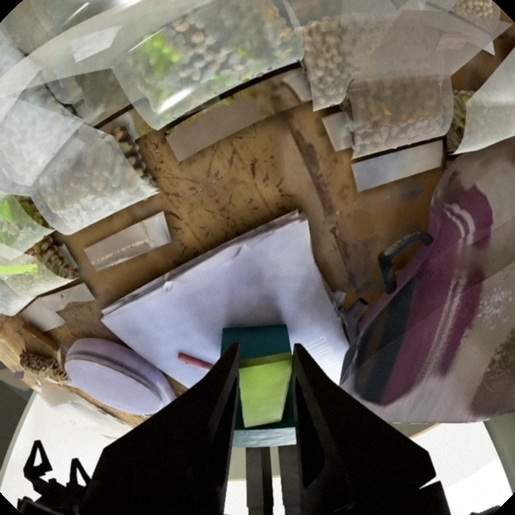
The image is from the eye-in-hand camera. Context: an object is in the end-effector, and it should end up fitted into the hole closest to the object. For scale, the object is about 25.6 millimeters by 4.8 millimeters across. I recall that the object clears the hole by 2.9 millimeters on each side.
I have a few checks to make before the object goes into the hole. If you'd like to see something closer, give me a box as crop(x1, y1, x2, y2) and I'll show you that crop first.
crop(190, 350, 310, 470)
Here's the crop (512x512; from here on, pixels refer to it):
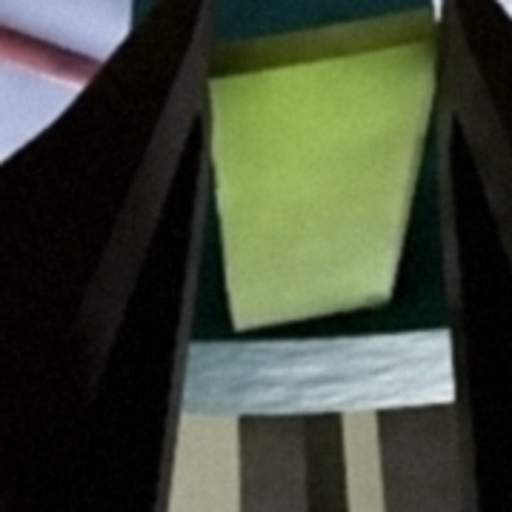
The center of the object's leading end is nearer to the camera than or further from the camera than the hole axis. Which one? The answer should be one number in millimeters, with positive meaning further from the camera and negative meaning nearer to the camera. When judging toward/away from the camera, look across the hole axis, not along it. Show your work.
Leading end at (309, 304), hole at (323, 283)
Gap along the axis ≈ 0.8 mm
Pushed straight in, it lands at (309, 306)
Its miss has a component of 22.7 px nearer to the camera
Scale that way ≈ 5.29 px/mm
Offset = 22.7 / 5.29 = 4.3 mm
Answer: -4.3
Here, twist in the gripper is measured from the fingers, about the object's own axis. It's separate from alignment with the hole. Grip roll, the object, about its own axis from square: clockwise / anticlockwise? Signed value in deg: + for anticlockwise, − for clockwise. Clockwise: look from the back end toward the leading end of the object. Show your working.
Across its leading end, its midline runs from (232, 318) to (385, 288)
Square in the fingers, that would run from (230, 301) to (388, 305)
So it's rolled about 14° anticlockwise
Answer: 14
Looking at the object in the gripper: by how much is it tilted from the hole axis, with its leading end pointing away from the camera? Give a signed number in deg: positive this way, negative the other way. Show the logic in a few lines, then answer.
If it were straight, the object would be seen about 21° from end-on
It's seen about 22° from end-on
Its back end leans 22 - 21 = 1° further from the camera, so its leading end points nearer to the camera
Answer: -1
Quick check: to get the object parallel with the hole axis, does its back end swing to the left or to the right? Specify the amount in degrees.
Left, 1°
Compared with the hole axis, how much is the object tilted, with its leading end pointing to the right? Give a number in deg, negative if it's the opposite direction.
-1
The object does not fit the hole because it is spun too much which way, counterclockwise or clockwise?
counterclockwise
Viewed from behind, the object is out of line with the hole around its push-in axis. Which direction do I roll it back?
Clockwise
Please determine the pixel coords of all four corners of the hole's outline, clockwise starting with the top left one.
(227, 259), (414, 250), (421, 304), (228, 314)
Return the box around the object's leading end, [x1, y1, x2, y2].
[229, 276, 389, 331]
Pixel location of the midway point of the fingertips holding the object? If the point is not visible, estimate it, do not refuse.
(327, 11)
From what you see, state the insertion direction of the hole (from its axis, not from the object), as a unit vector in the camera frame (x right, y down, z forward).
[0.01, 0.87, 0.50]
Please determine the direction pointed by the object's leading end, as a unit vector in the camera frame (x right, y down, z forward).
[0.00, 0.87, 0.49]
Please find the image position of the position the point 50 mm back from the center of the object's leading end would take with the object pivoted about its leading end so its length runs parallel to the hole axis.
(312, 167)
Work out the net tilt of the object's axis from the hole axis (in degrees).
1°
